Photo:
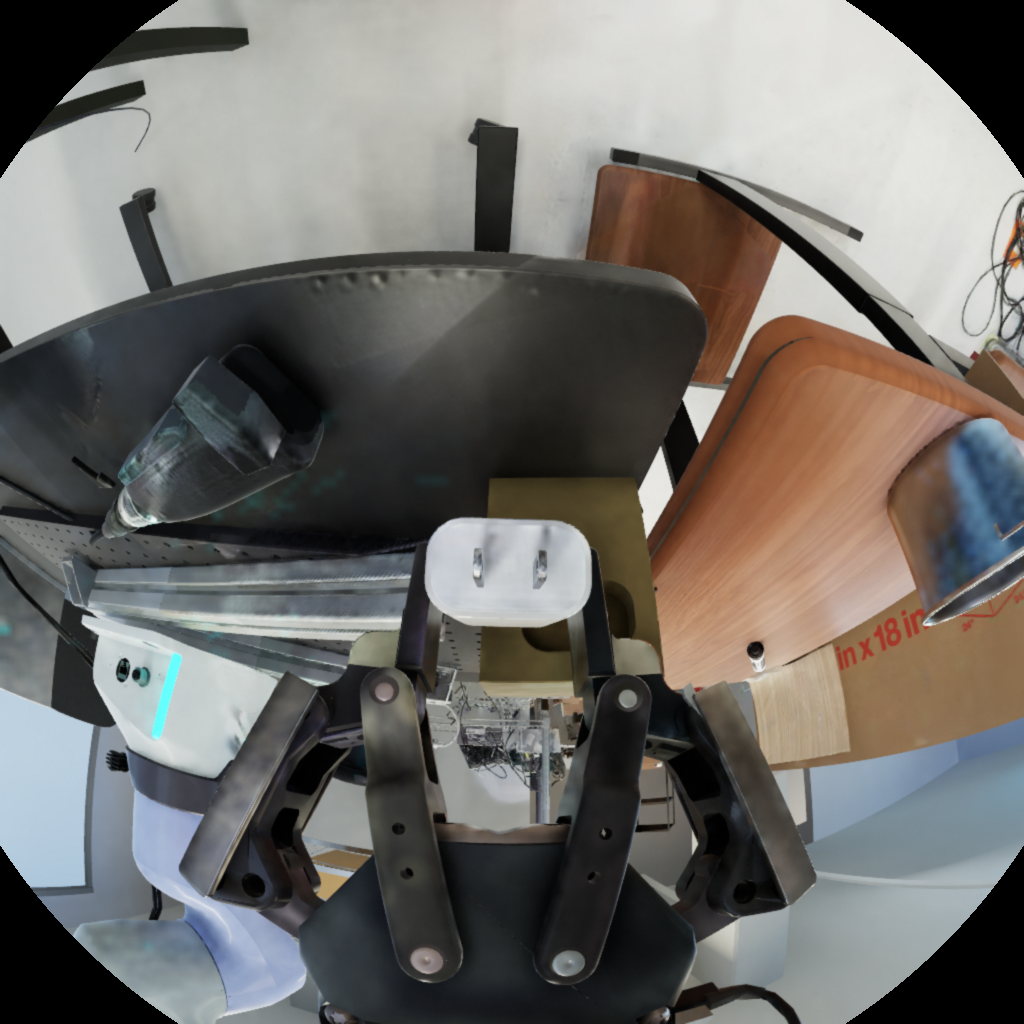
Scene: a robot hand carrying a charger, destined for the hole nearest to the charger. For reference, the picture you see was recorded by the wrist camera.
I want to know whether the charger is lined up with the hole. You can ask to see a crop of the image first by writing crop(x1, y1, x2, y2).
crop(320, 400, 760, 840)
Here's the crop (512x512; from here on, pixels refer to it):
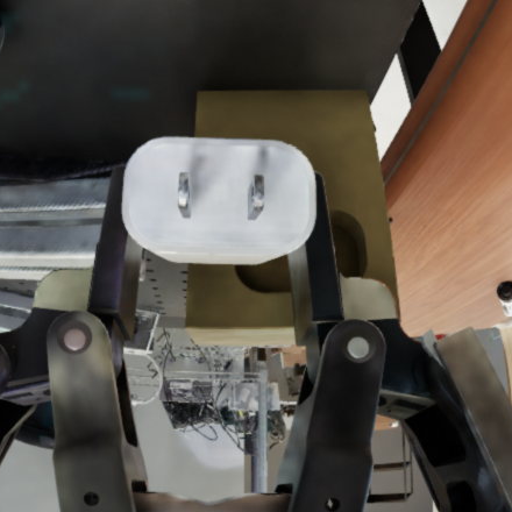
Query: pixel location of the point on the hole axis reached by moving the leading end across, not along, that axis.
(307, 230)
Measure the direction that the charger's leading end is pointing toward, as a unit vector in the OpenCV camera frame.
[-0.03, 0.30, 0.95]
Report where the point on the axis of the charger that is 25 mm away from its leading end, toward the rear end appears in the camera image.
(217, 211)
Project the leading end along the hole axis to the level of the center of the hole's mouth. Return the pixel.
(219, 243)
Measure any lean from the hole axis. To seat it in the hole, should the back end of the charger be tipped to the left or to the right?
left
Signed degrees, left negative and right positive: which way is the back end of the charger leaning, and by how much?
+6°
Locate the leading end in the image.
(216, 223)
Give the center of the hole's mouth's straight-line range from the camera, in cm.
15.9 cm
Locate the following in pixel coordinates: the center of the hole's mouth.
(301, 250)
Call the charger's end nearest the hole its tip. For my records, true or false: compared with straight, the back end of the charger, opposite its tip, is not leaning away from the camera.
True
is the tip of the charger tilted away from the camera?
yes
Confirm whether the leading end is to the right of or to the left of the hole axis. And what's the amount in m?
left, 0.026 m
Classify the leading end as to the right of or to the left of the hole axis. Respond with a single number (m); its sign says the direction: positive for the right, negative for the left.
-0.026
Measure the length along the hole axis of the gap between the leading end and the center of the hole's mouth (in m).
0.017 m
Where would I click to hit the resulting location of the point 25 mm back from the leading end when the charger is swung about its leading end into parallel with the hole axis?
(210, 183)
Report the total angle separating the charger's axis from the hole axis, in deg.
17 deg
